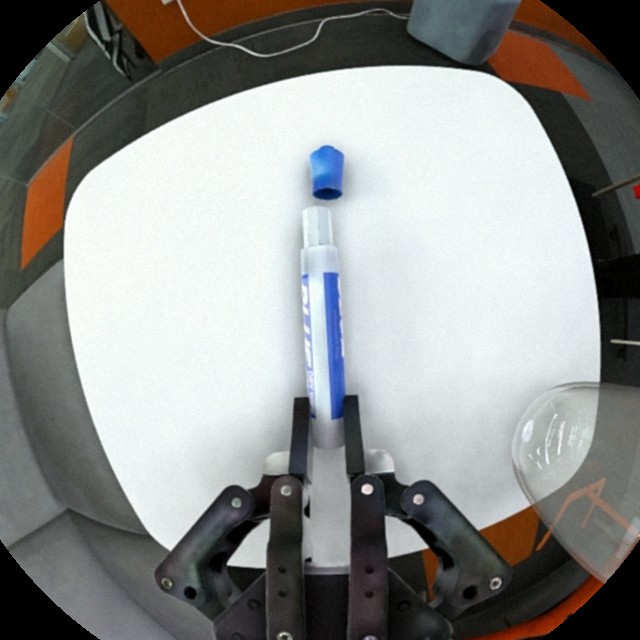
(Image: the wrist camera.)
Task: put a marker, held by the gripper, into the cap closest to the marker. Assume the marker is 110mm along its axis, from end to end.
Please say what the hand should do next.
Tilt the marker's back end 3 degrees to the left, pivoting on its leading end. Shift the marker 0.005 m to the right and 0.009 m away from the viewer. Then guide it straight in.
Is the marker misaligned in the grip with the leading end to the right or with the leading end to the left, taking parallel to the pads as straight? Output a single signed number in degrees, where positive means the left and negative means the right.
-1
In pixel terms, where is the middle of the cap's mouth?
(327, 194)
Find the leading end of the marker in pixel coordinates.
(316, 211)
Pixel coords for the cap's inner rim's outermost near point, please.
(327, 188)
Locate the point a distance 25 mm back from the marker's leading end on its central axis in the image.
(319, 262)
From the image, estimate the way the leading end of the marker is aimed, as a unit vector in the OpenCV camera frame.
[-0.05, -1.00, -0.03]
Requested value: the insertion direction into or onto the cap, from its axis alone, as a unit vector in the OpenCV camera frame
[0.00, -1.00, -0.03]
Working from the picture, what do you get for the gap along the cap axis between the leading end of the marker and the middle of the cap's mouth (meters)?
0.013
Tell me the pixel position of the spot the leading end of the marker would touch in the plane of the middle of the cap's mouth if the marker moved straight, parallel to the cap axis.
(316, 186)
